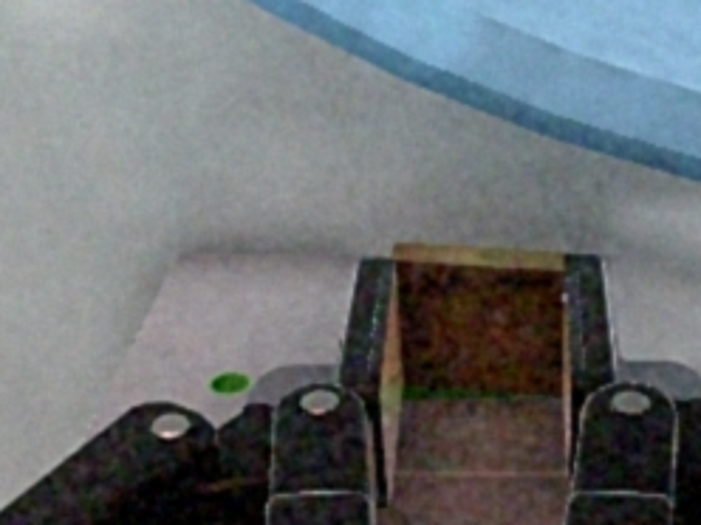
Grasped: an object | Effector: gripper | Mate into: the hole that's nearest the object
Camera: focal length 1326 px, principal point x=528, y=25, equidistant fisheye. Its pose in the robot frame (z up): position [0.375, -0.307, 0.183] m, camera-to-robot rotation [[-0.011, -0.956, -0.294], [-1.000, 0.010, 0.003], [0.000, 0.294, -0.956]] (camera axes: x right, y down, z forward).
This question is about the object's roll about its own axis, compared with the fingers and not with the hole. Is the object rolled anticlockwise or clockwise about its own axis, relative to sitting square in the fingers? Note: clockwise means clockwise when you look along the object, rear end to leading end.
clockwise
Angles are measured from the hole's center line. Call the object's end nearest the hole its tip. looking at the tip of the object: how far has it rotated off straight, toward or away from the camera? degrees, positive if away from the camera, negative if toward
+4°
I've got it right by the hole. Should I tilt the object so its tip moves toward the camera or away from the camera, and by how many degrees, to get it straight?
Tip toward the camera, 4°
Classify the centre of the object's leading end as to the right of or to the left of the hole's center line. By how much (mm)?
left, 0.4 mm
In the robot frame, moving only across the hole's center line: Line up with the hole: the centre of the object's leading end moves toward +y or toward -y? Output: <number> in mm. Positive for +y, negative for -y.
-0.4
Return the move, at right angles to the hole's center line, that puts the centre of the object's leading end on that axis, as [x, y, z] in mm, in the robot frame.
[0.0, -0.4, 0.0]
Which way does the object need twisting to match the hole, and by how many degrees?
Counterclockwise, 6°
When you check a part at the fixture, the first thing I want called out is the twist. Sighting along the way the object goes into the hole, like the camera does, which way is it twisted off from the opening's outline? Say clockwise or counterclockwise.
clockwise
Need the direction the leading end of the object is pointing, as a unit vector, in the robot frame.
[-1.00, 0.02, -0.07]
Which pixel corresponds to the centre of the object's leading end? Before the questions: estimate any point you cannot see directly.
x=484, y=382
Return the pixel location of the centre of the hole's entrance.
x=486, y=387
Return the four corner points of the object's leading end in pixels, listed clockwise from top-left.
x=402, y=365, x=571, y=377, x=568, y=397, x=396, y=385
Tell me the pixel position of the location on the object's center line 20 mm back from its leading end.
x=482, y=278
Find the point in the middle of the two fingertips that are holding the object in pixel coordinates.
x=481, y=306
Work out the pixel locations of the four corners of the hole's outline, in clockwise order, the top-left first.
x=400, y=376, x=574, y=376, x=575, y=397, x=396, y=397
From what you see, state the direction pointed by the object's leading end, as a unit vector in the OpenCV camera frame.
[0.00, 0.93, 0.36]
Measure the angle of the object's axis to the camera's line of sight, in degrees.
54°
